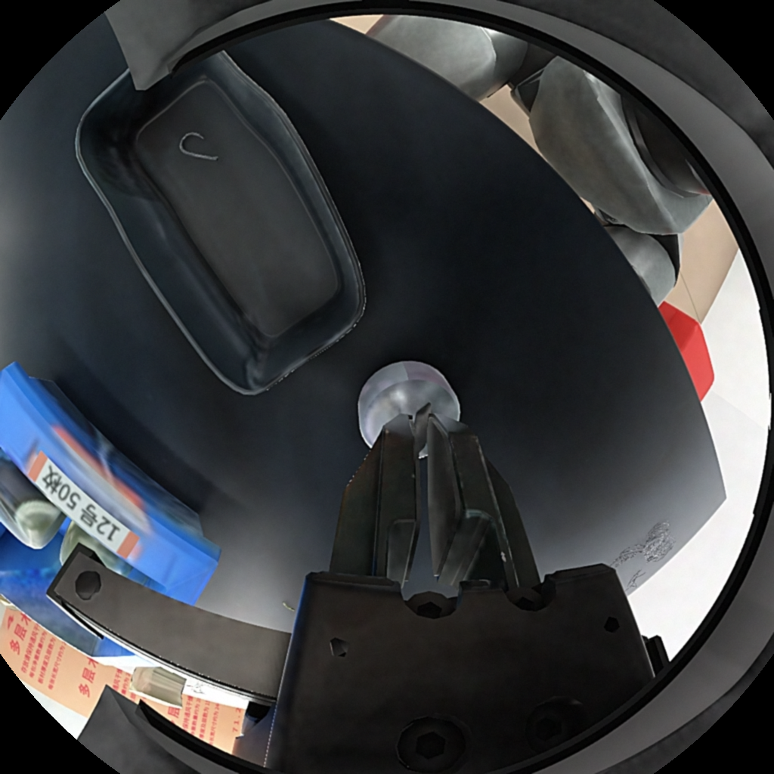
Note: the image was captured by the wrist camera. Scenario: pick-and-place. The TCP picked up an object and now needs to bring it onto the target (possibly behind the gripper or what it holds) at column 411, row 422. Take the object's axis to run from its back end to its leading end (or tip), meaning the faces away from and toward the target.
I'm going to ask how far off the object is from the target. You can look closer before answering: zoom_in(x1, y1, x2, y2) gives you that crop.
zoom_in(350, 350, 540, 540)
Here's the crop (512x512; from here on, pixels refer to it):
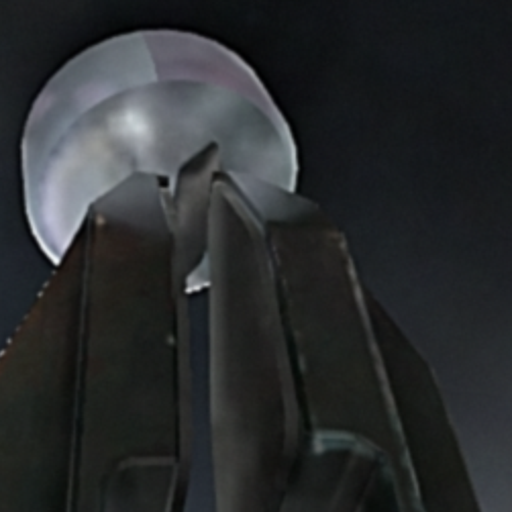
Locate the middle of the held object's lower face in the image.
[193, 210]
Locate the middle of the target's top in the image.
[166, 196]
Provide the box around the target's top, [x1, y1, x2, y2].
[30, 72, 295, 300]
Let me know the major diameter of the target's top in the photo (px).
271
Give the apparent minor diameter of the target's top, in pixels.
222
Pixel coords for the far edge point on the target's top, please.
[201, 292]
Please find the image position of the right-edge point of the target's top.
[294, 149]
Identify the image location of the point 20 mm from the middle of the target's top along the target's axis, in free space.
[198, 292]
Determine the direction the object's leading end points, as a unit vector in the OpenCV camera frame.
[0.02, -0.13, 0.99]
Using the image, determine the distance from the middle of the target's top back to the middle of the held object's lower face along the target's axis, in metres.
0.0046
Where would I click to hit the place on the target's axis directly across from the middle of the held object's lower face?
[173, 215]
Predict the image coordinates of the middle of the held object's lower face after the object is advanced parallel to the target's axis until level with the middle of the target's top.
[185, 190]
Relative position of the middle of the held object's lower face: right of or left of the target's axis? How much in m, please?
0.0026 m right
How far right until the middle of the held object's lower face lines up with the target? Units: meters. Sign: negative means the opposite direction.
-0.0026
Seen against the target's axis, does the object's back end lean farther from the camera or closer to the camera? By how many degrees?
20.8° closer
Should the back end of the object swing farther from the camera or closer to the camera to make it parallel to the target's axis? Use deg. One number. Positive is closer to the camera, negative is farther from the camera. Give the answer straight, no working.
-20.8
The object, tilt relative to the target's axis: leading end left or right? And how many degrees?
0.8° right
